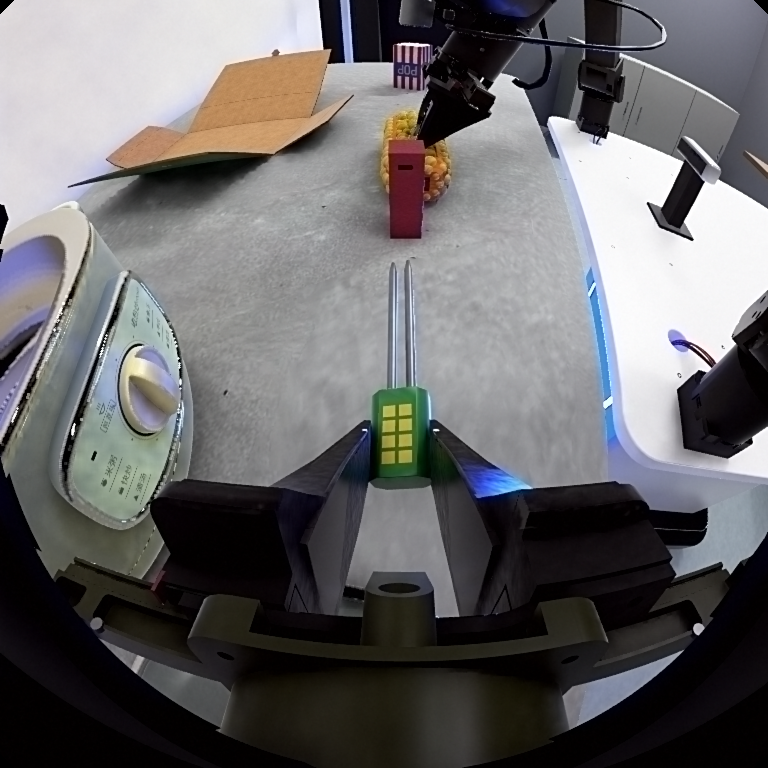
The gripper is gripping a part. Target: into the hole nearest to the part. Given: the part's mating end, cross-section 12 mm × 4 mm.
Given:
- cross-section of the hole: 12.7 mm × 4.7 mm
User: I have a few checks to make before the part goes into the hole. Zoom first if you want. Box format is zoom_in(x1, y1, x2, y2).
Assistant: zoom_in(300, 120, 540, 360)
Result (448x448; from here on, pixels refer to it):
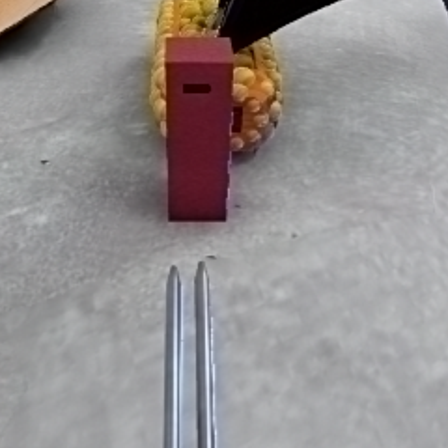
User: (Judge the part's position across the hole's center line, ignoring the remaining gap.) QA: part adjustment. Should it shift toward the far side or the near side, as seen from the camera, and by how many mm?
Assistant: Far side, 2 mm
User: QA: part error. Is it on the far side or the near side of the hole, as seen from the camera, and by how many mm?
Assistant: Near side, 2 mm
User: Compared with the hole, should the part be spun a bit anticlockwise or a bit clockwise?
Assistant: clockwise
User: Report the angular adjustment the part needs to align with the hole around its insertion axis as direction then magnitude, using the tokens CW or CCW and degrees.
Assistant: CW 12.0
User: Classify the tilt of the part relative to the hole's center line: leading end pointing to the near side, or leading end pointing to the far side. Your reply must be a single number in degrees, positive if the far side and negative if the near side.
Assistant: 1.5
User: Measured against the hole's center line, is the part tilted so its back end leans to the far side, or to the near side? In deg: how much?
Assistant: near side, 1.5°
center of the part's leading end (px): (187,265)
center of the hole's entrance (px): (195,88)
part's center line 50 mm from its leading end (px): (189,399)
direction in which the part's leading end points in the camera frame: [0.02, -0.85, 0.52]
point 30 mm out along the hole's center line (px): (197,122)
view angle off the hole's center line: 26.3°
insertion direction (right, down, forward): [0.02, -0.87, 0.50]
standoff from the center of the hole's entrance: 118 mm
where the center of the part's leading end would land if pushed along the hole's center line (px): (183,85)
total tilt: 1.5°
